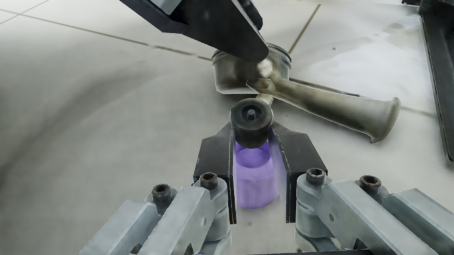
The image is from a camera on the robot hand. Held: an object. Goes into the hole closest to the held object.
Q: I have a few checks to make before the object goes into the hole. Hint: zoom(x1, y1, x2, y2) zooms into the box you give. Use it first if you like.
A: zoom(190, 80, 320, 210)
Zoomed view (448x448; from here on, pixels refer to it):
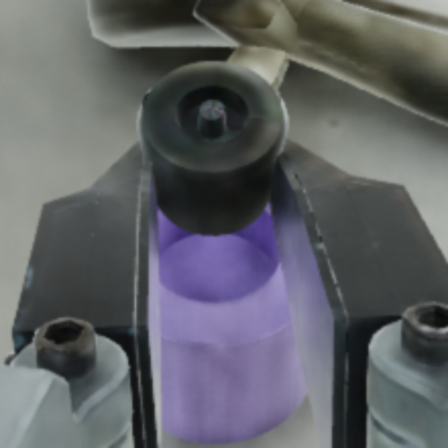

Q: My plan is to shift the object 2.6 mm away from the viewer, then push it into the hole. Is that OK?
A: Not yet. Swing the object's top 7° away from the viewer, pivoting on its leading end. Then make that move, and push it straight in.
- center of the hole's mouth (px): (212, 243)
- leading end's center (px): (212, 190)
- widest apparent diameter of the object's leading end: 118 px
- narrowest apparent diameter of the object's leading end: 98 px
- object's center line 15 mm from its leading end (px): (212, 131)
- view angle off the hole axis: 37°
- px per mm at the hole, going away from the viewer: 4.8
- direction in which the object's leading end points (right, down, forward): [0.07, 0.57, 0.82]
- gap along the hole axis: 17.1 mm
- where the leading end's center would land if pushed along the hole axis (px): (213, 256)
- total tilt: 7°
